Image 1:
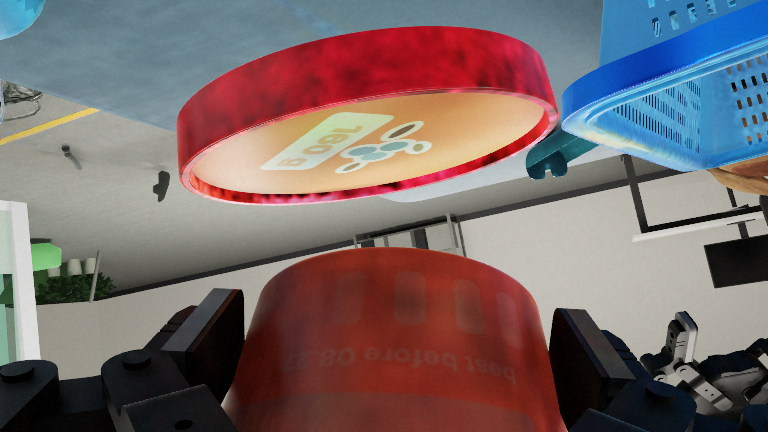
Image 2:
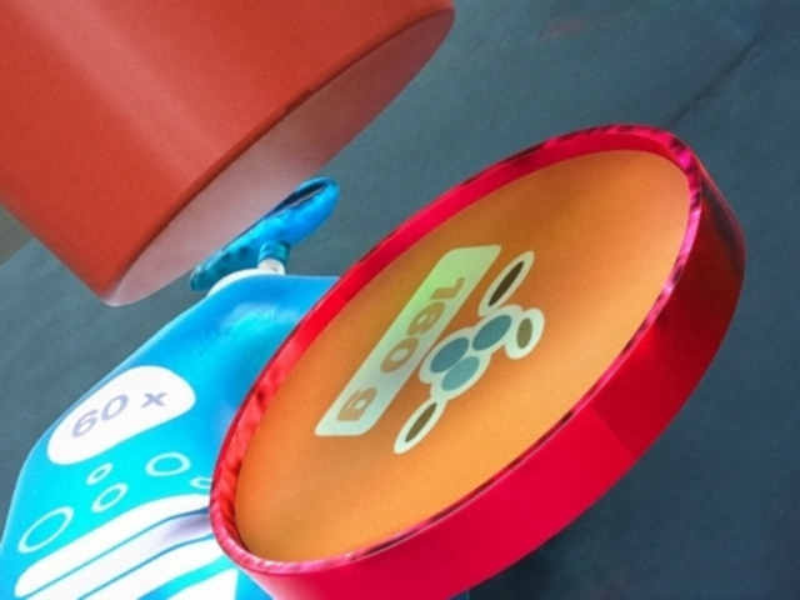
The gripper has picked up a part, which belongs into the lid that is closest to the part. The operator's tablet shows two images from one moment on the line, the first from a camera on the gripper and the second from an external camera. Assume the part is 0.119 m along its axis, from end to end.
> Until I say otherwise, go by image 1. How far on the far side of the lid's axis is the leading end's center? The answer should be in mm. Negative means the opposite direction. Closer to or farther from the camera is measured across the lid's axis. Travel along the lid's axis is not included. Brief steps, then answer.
Image 1: leading end at [397, 316], lid at [372, 162]
Image 2: leading end at [285, 161], lid at [447, 339]
Let g be the gap along the axis, d the offset away from image 1's camera, and s the offset to the right in image 1
s ≈ -0.5 mm
In image 1 it looks 47.2 mm out along the axis: 0.97 g + 0.24 d = 47.2
In image 2 it looks 43.8 mm out along the axis: 0.91 g - 0.38 d - 0.18 s = 43.8
Solving: g = 48.4 mm, d = 0.9 mm
Final answer: 0.9
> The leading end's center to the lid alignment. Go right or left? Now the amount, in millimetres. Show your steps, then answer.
Leading end at [397, 316], lid at [372, 162]
Gap along the axis ≈ 48.4 mm
Pushed straight in, it lands at [370, 163]
Its miss has a component of 1.5 px left
Scale that way ≈ 3.16 px/mm
Offset = 1.5 / 3.16 = 0.5 mm
Final answer: 0.5 mm right
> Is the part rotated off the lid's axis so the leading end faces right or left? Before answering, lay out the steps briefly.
Leading end at [397, 316]
20 mm back along its center line: [394, 380]
If it were straight, that would be at [408, 382]
The difference has a component of 13.3 px left
At about 3.43 px/mm, that's 13.3 / 3.43 = 3.9 mm
Its tail end leans asin(3.9 / 20) = 11° that way, so its leading end points right
Final answer: Right
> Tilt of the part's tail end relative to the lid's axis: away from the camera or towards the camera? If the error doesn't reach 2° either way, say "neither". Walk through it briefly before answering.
If it were straight, the part would be seen about 91° from end-on
It's seen about 65° from end-on
Its tail end leans 91 - 65 = 26° towards the camera, so its leading end points away from the camera
Final answer: Towards
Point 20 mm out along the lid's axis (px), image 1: [382, 224]
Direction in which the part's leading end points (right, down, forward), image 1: [0.05, -0.82, 0.57]
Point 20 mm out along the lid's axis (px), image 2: [382, 266]
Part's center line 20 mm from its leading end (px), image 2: [214, 78]
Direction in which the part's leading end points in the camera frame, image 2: [0.65, 0.76, -0.08]
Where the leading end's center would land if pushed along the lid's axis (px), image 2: [444, 342]
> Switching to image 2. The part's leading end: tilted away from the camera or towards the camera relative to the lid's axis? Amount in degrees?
29° towards
